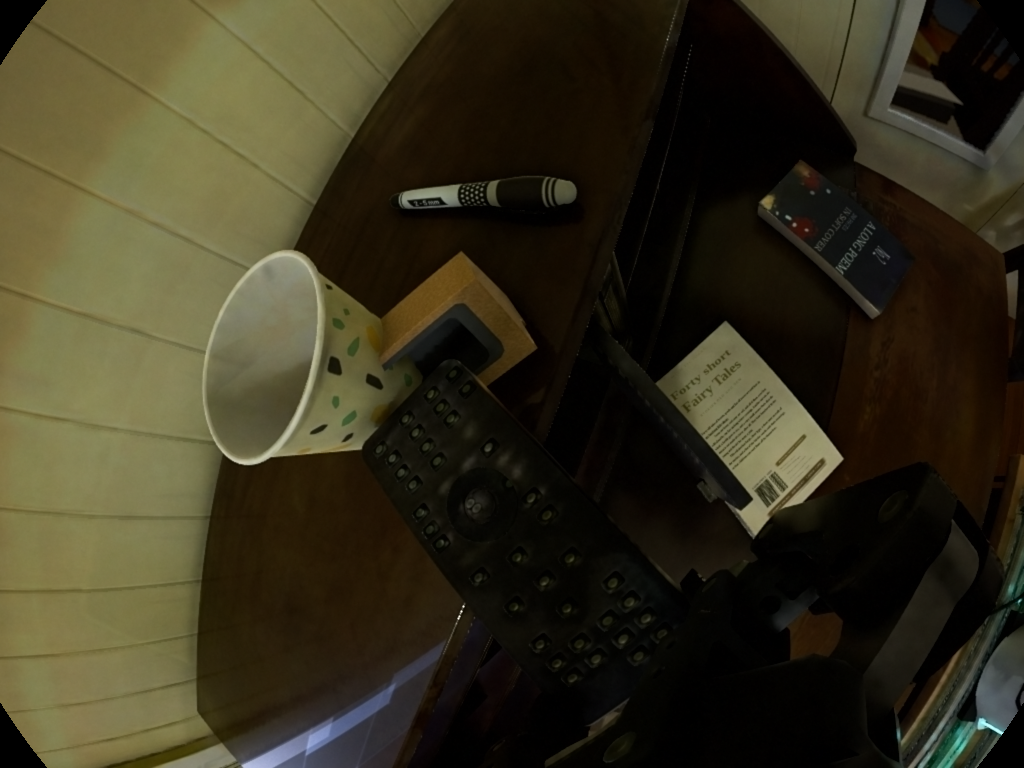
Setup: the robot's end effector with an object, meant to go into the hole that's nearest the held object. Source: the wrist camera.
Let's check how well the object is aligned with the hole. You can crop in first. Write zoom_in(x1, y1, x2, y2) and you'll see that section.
zoom_in(100, 200, 660, 760)
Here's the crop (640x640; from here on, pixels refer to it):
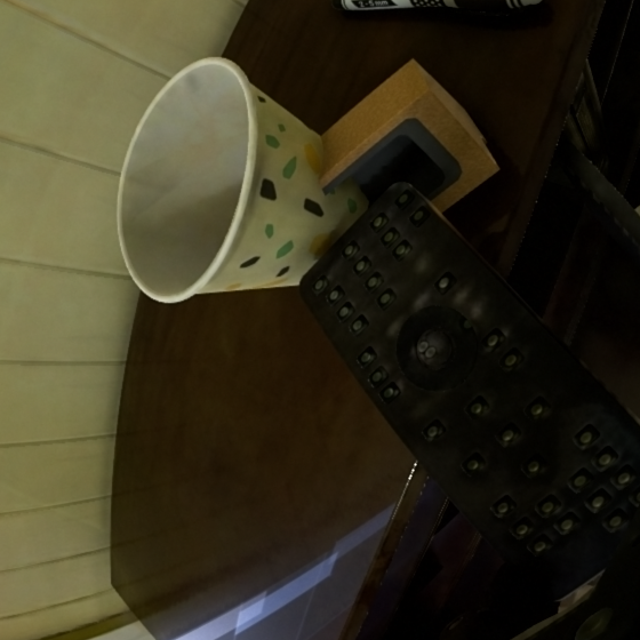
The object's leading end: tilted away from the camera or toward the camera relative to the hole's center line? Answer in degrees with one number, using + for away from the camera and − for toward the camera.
-13
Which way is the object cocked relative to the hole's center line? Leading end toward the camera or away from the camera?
toward
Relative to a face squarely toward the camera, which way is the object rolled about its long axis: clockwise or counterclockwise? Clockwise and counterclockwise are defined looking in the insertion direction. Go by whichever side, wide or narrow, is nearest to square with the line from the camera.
counterclockwise
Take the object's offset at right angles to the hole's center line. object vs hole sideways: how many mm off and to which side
5.4 mm, left
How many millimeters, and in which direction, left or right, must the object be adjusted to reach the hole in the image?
5.4 mm, right
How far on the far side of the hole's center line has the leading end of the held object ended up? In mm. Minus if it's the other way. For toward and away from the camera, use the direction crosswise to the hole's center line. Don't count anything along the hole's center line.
4.8
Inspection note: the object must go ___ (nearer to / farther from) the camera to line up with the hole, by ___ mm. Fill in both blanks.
Nearer to, 4.8 mm
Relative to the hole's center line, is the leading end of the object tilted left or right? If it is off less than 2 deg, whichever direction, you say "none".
left
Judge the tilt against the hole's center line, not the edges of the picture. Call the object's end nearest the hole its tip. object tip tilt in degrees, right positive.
-23
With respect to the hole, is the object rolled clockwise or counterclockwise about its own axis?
clockwise
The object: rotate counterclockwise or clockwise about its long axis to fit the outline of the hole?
counterclockwise
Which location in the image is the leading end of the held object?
(360, 239)
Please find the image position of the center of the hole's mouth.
(367, 203)
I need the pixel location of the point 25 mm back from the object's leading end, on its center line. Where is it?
(397, 287)
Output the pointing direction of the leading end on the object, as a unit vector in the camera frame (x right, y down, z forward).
[-0.63, -0.64, 0.44]
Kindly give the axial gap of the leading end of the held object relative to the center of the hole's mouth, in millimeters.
14.4 mm
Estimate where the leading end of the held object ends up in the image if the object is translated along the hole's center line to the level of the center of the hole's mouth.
(355, 215)
